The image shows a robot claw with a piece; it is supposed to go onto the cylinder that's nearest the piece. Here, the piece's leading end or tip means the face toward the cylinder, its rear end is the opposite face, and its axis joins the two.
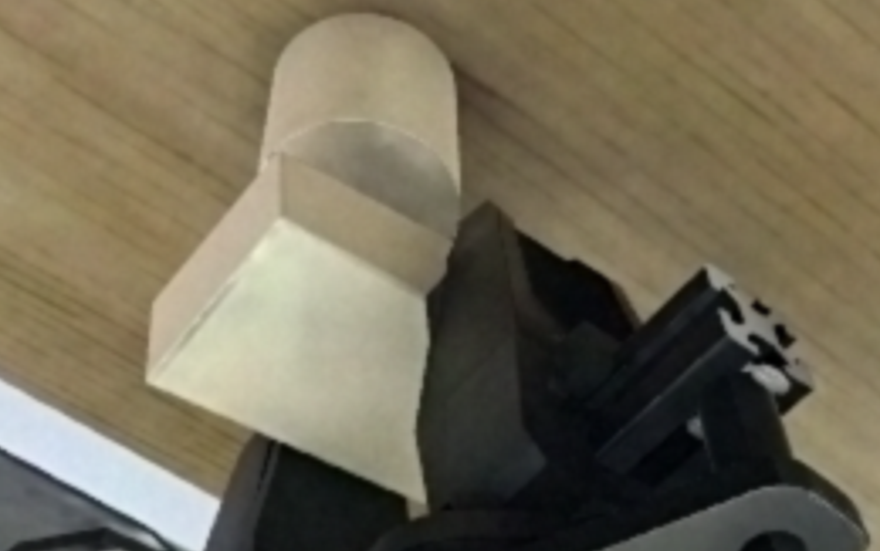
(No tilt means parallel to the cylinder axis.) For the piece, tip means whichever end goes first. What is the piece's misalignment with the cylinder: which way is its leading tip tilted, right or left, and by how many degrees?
Left, 6 degrees
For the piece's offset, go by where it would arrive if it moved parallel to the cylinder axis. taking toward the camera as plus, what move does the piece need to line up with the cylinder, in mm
+7.0 mm
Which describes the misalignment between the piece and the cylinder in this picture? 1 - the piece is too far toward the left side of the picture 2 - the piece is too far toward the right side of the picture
2
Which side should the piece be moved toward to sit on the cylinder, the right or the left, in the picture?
left
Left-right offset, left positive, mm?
-7.2 mm
